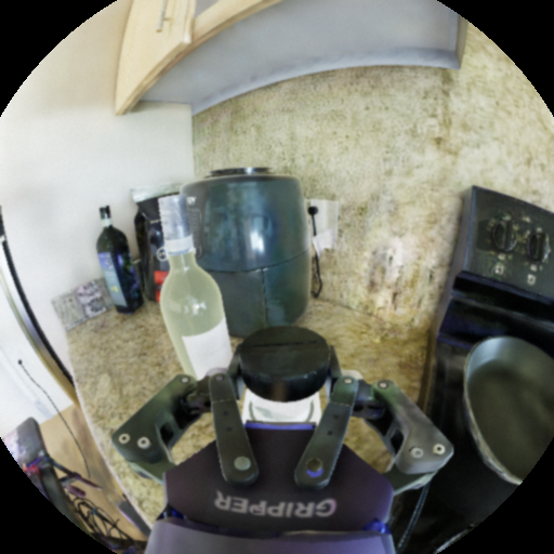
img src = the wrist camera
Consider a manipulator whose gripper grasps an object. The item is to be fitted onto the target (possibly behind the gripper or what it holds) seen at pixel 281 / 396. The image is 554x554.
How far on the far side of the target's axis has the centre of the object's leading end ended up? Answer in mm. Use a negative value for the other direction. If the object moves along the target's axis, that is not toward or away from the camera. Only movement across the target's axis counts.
-6.6
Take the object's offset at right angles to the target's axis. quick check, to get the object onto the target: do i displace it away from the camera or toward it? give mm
away from the camera, 6.6 mm
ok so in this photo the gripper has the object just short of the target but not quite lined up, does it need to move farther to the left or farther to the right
farther to the left
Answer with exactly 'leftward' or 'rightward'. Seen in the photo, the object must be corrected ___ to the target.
leftward
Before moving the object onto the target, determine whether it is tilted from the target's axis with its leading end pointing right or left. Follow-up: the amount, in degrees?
0°
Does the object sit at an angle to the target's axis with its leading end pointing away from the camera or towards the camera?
Towards
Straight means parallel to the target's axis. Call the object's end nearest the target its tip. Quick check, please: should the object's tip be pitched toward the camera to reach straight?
No
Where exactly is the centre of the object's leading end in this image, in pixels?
(284, 371)
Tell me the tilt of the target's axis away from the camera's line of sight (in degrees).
33
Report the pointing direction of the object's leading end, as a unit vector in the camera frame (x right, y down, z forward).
[0.02, 0.96, 0.30]
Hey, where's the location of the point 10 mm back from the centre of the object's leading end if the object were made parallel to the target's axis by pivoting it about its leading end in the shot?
(284, 361)
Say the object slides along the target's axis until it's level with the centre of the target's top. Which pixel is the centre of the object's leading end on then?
(284, 402)
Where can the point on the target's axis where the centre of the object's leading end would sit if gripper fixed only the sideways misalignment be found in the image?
(280, 363)
